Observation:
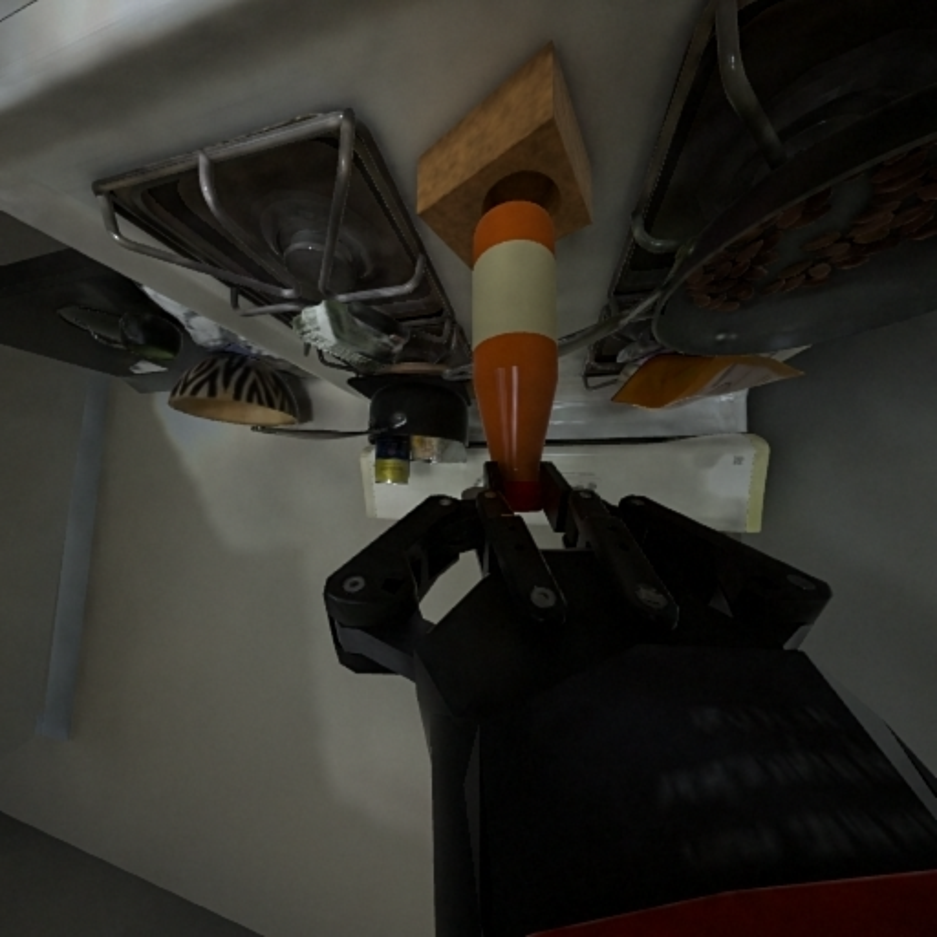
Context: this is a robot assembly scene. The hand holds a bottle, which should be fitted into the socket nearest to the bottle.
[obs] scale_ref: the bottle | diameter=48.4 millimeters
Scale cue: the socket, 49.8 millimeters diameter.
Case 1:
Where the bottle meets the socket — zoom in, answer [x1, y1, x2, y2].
[170, 110, 690, 630]
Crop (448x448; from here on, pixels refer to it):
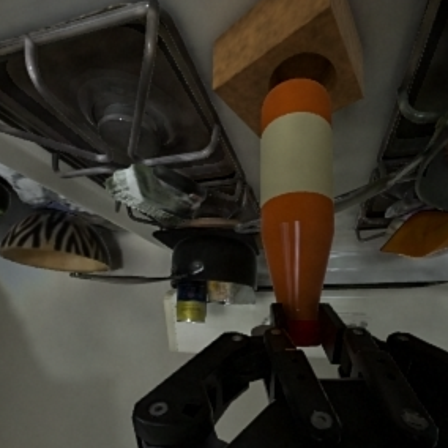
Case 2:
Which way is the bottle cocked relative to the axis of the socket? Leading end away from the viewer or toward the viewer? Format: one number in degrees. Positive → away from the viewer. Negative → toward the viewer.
+1
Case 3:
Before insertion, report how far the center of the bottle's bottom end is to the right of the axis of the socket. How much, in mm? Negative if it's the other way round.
-5
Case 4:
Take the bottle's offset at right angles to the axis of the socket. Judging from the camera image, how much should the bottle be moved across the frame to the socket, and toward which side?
5 mm toward the right
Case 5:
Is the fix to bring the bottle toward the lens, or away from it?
Away from the lens, 9 mm.
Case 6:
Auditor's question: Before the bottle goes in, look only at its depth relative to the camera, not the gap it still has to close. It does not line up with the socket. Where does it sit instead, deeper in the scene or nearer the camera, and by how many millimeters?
Nearer the camera, 9 mm
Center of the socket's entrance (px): (301, 87)
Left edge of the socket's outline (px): (268, 92)
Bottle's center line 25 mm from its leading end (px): (295, 141)
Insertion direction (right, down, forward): [0.01, -1.00, 0.08]
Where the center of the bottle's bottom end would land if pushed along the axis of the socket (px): (295, 76)
